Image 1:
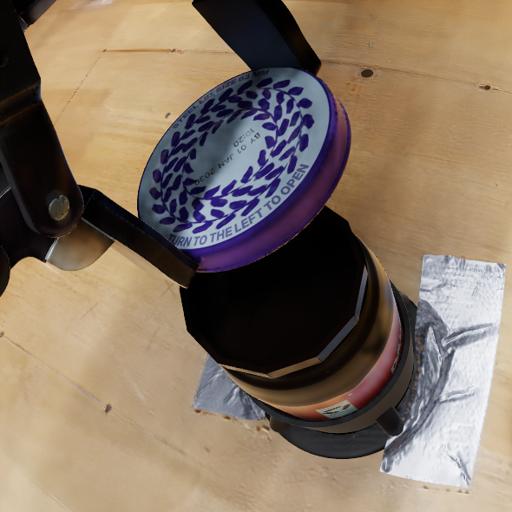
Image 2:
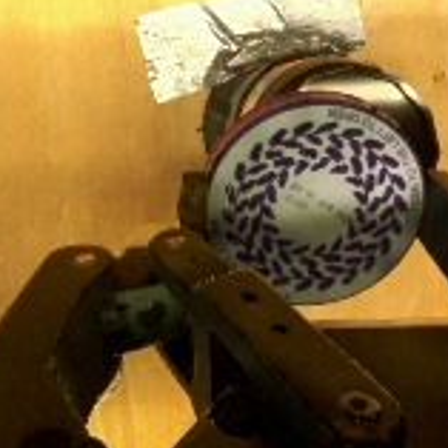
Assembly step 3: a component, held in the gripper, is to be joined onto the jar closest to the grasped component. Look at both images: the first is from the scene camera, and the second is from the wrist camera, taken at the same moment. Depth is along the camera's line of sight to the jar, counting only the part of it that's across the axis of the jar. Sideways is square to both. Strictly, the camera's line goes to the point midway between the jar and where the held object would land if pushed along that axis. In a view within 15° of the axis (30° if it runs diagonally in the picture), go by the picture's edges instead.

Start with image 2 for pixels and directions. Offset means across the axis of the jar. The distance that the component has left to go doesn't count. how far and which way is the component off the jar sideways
20.6 mm left
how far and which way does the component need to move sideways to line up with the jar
20.6 mm right
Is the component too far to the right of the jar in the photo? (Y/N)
N
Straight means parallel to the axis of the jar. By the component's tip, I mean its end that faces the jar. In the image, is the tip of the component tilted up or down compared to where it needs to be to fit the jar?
up
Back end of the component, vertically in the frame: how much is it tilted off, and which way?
13.2°, down
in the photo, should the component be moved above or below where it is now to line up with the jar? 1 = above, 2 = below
1
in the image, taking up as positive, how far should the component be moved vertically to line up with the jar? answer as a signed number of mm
+10.1 mm
